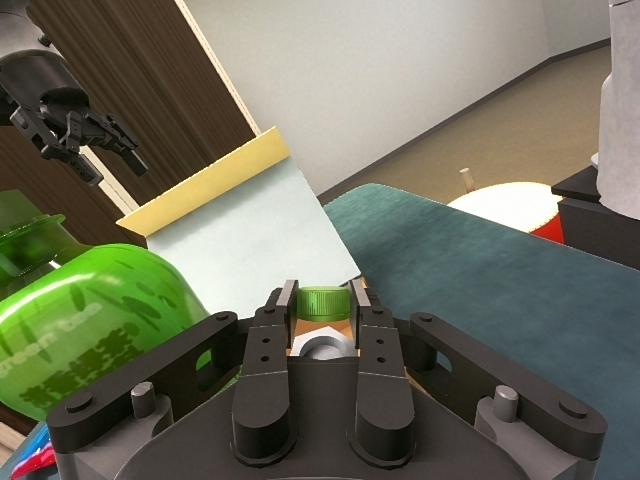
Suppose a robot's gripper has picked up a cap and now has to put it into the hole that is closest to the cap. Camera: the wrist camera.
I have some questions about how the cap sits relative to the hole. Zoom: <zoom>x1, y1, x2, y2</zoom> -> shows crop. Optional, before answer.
<zoom>250, 280, 400, 430</zoom>
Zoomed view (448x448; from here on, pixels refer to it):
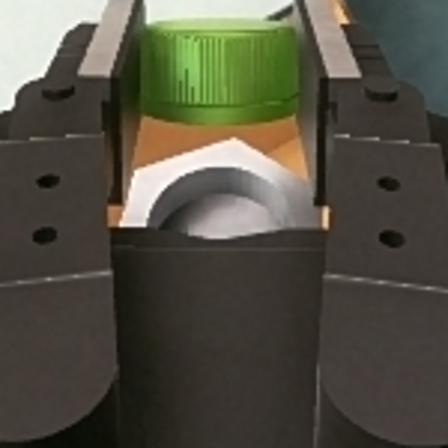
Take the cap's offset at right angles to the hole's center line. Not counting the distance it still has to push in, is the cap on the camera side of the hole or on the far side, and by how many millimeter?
On the far side, 1.9 mm.
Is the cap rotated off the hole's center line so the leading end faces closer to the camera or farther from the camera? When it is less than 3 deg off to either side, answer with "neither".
closer
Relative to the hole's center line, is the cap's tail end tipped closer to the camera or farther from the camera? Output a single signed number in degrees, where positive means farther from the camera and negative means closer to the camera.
35.0
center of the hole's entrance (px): (220, 226)
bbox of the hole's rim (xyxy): [146, 166, 295, 297]
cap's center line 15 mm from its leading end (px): (218, 28)
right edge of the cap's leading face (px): (298, 108)
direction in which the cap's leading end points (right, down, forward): [0.00, 1.00, -0.09]
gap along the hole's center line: 32.0 mm
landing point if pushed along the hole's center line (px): (221, 218)
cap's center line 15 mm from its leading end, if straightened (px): (217, 48)
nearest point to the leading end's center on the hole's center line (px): (218, 116)
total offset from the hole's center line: 1.9 mm
